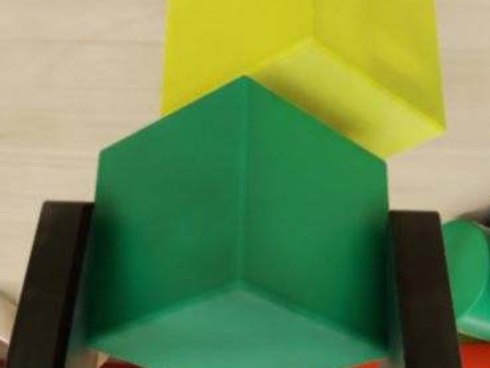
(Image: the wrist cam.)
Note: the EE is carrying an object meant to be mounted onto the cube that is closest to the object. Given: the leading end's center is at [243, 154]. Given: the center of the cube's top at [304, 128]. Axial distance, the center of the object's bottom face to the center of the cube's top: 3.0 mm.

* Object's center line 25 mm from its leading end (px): [239, 320]
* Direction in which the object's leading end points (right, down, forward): [0.01, -0.86, 0.52]
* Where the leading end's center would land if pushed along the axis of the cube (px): [244, 136]
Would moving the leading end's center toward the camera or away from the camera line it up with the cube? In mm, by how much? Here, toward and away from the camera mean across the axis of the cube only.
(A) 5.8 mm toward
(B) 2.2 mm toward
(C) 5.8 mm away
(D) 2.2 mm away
B
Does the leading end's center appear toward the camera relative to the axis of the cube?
No
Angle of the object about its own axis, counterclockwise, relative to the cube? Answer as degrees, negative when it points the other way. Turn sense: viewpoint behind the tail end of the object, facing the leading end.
0
